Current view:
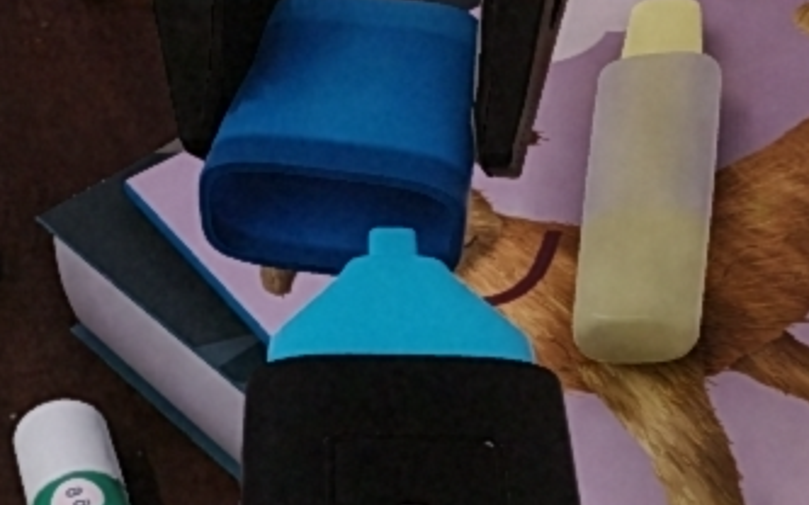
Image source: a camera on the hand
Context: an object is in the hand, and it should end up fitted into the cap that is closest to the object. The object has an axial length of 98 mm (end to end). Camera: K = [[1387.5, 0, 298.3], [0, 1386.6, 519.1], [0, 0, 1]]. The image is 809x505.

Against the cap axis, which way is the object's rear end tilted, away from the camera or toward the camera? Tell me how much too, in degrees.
Toward, 5°
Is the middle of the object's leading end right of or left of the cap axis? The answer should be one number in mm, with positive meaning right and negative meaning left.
6.2
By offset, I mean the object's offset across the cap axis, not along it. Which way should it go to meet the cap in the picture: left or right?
Left
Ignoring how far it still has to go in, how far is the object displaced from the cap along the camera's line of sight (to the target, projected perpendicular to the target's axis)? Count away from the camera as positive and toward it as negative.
-1.9 mm
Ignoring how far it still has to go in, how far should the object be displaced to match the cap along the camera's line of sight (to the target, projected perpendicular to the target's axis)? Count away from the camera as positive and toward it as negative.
+1.9 mm
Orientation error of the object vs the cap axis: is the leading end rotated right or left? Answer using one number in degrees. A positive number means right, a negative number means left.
-9
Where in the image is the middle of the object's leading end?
(391, 232)
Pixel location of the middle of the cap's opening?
(329, 224)
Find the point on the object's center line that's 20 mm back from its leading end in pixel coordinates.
(399, 370)
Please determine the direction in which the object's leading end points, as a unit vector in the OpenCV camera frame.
[0.01, -0.75, 0.66]
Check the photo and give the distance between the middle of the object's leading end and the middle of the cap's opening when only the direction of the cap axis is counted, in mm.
1.2 mm
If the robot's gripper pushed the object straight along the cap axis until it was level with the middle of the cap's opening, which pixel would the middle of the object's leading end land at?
(393, 224)
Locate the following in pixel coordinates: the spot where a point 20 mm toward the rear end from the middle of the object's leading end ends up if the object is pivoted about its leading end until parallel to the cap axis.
(359, 378)
